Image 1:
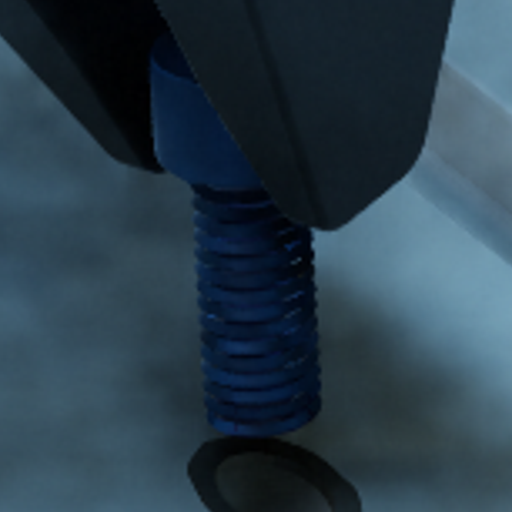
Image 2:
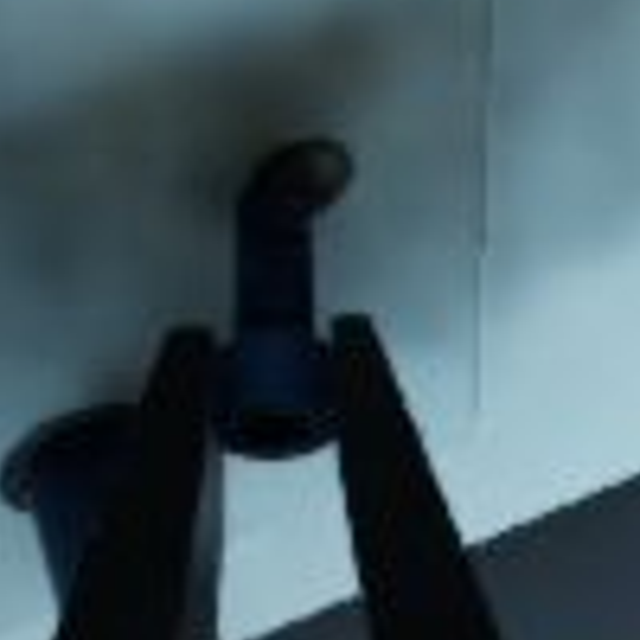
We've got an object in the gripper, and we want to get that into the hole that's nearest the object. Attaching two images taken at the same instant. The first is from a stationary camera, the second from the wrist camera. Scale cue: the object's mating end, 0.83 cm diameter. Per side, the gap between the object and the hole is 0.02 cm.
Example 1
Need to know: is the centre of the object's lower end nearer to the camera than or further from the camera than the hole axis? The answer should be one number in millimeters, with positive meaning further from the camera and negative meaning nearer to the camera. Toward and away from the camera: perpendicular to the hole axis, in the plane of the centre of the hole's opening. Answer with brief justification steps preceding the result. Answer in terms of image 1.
Image 1: leading end at (263, 411), hole at (275, 492)
Image 2: leading end at (273, 200), hole at (302, 180)
Let g be the gap along the axis, d the offset away from image 1's camera, and s the offset to the right in image 1
s ≈ -2.8 mm
In image 1 it looks 5.0 mm out along the axis: 0.83 g + 0.56 d = 5.0
In image 2 it looks 0.4 mm out along the axis: 0.74 g - 0.64 d - 0.2 s = 0.4
Solving: g = 3.3 mm, d = 4.1 mm
Answer: 4.1
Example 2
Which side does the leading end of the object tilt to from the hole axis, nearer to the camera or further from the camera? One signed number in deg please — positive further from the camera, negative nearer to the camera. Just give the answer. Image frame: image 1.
-5
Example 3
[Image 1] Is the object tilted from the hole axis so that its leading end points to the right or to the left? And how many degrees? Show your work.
Leading end at (263, 411)
10 mm back along its center line: (256, 283)
If it were straight, that would be at (303, 298)
The difference has a component of 50.2 px to the left
At about 14.38 px/mm, that's 50.2 / 14.38 = 3.5 mm
Its rear end leans asin(3.5 / 10) = 20° that way, so its leading end points to the right
Answer: Right, 20°
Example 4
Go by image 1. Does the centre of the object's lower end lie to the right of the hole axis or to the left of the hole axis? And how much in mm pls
Left, 2.8 mm
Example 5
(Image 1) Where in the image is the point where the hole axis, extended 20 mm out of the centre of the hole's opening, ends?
(358, 265)
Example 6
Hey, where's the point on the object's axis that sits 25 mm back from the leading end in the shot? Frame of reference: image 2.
(275, 403)
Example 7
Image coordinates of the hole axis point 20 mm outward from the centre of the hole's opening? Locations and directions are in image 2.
(369, 305)
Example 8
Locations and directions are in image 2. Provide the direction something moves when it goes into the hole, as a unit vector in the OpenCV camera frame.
[-0.42, -0.63, 0.65]
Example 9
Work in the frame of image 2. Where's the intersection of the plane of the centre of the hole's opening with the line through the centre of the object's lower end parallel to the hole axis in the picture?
(263, 180)
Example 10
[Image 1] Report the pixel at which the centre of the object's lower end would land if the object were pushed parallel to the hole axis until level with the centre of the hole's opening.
(249, 448)
